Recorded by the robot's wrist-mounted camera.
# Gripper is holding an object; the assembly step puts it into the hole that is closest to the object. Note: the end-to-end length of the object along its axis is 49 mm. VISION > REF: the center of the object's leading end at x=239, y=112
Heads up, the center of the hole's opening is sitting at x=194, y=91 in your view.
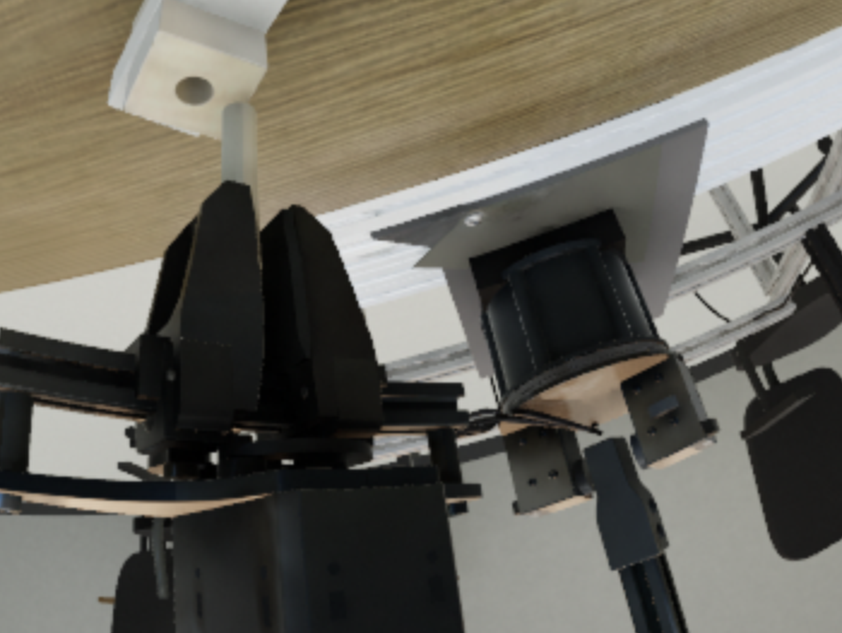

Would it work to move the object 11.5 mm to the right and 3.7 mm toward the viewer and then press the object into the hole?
Not yet. That move goes the wrong way. Tilt the object's tail end 7° toward the viewer, pivoting on its leading end. Shift the object 11.5 mm to the left and 3.7 mm toward the viewer. Then slide it straight in.

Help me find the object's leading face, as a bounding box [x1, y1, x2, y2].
[222, 101, 256, 123]

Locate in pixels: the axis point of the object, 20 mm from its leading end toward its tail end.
x=239, y=178

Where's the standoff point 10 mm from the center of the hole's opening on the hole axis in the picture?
x=193, y=119

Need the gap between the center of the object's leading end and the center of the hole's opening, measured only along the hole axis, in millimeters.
3.9 mm

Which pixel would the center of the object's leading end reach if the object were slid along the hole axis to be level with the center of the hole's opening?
x=238, y=102

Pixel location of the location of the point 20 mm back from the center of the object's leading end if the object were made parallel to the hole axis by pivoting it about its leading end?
x=241, y=171
